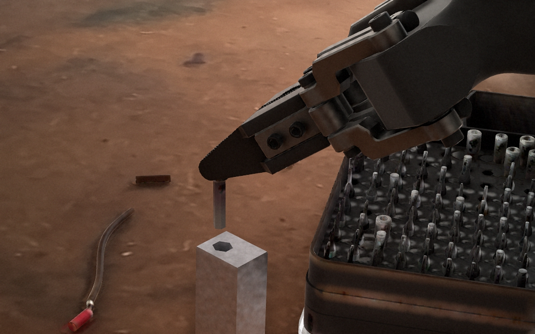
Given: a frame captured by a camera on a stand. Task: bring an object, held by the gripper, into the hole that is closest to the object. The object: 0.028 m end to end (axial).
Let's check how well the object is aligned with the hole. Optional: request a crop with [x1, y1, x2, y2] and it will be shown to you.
[160, 180, 270, 290]
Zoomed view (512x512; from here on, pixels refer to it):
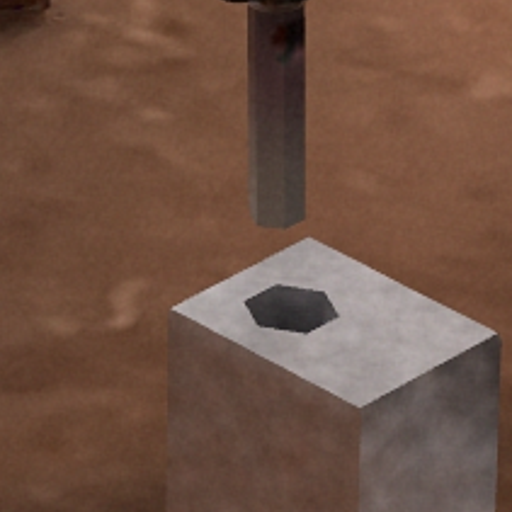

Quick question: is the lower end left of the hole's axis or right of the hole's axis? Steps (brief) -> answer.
Lower end at [277, 216], hole at [291, 308]
Gap along the axis ≈ 7.6 mm
Pushed straight in, it lands at [275, 298]
Its miss has a component of 16.0 px left
Scale that way ≈ 12.61 px/mm
Offset = 16.0 / 12.61 = 1.3 mm
So: Left

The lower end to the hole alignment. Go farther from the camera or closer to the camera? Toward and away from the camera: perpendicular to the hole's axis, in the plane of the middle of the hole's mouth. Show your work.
Lower end at [277, 216], hole at [291, 308]
Gap along the axis ≈ 7.6 mm
Pushed straight in, it lands at [275, 298]
Its miss has a component of 10.3 px farther from the camera
Scale that way ≈ 6.57 px/mm
Offset = 10.3 / 6.57 = 1.6 mm
So: Closer

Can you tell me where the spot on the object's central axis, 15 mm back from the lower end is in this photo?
[275, 46]

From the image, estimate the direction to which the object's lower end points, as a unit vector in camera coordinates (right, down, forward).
[-0.01, 0.90, 0.44]

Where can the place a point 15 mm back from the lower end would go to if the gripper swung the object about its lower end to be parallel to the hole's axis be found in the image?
[280, 49]
